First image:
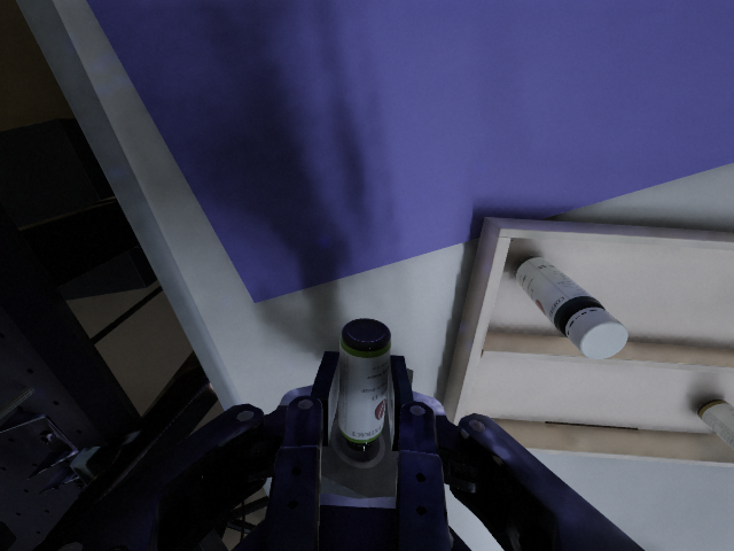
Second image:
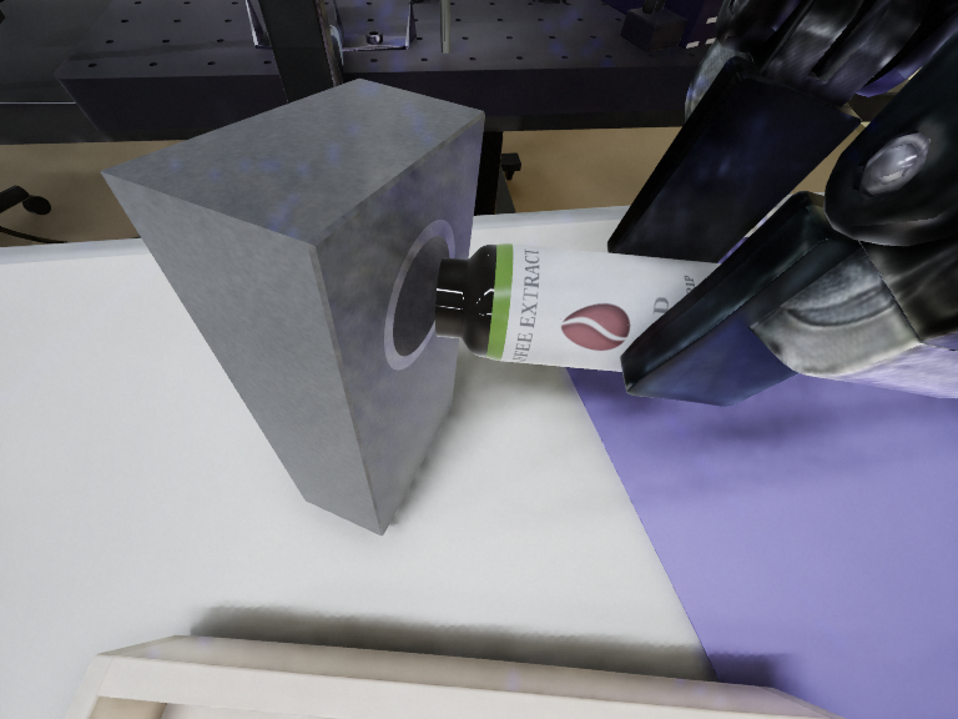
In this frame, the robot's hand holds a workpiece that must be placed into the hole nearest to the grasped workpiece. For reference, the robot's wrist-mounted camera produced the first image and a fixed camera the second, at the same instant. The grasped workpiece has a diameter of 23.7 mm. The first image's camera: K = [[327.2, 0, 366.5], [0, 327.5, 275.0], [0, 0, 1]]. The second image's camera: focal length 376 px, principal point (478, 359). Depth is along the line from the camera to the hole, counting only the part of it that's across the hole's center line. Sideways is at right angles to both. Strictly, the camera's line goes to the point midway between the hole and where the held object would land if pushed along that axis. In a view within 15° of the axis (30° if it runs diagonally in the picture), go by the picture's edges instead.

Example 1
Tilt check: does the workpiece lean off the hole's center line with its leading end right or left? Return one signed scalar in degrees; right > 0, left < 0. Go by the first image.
17

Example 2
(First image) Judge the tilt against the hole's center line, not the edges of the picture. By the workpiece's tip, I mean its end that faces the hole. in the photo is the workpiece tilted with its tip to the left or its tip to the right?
right

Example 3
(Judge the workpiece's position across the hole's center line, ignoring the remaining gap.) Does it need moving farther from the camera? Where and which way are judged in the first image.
Yes.

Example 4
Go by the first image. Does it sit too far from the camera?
No.
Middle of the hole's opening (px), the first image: (357, 439)
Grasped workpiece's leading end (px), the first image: (360, 437)
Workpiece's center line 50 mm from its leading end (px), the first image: (364, 365)
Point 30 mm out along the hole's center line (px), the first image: (377, 402)
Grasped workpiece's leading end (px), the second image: (440, 297)
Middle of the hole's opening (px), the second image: (424, 298)
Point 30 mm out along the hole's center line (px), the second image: (560, 346)
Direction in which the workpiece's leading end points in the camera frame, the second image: [-1.00, -0.09, -0.02]
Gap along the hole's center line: 4 mm
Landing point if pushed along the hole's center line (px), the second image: (423, 291)
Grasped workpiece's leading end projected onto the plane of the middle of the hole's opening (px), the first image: (357, 442)

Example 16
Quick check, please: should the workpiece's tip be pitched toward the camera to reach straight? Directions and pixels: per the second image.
No

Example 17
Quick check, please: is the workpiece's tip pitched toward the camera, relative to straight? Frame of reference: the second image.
Yes

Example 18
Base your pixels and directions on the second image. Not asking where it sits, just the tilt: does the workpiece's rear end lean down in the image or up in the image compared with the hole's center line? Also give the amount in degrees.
Up, 14°
